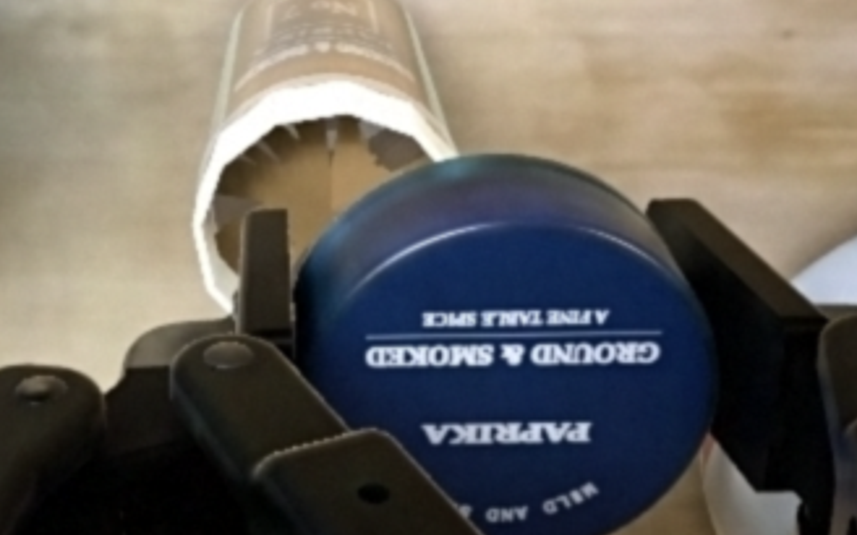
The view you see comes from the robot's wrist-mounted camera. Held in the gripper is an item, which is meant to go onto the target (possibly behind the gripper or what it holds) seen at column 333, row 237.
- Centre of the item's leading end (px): [481, 329]
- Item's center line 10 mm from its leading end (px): [497, 374]
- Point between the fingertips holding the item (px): [463, 257]
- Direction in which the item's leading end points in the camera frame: [0.02, -0.37, 0.93]
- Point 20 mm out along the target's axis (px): [338, 296]
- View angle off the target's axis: 25 deg
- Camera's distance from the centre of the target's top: 19.5 cm
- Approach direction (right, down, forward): [0.06, -0.30, 0.95]
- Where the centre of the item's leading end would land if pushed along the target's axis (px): [447, 219]
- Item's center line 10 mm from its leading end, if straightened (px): [494, 369]
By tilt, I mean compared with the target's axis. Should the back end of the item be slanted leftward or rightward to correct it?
It should be slanted leftward.
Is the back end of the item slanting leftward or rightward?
It slants rightward.
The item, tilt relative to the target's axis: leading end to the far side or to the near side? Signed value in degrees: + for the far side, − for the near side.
-5
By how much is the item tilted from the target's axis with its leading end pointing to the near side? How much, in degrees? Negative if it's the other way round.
5
